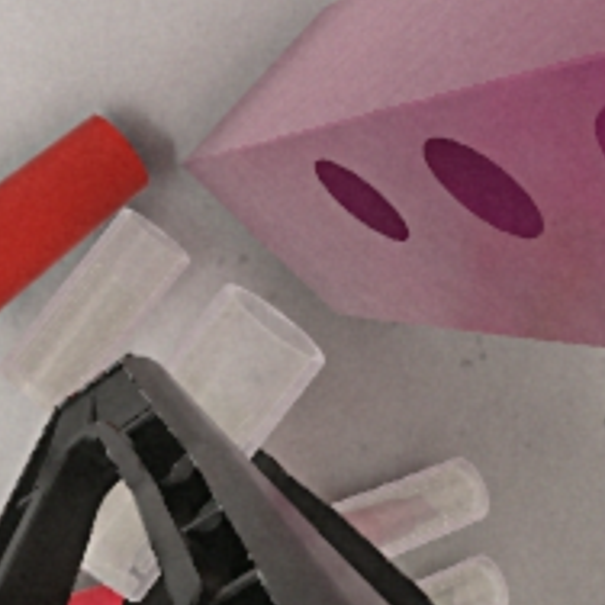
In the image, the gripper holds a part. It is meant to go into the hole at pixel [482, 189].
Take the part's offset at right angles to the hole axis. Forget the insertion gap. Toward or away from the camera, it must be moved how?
Toward the camera

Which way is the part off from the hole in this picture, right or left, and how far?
Left, 8.7 mm

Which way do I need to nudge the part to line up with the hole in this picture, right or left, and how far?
Right, 8.7 mm

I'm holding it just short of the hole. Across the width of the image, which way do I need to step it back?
To the right.

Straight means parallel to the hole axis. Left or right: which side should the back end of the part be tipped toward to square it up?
Left
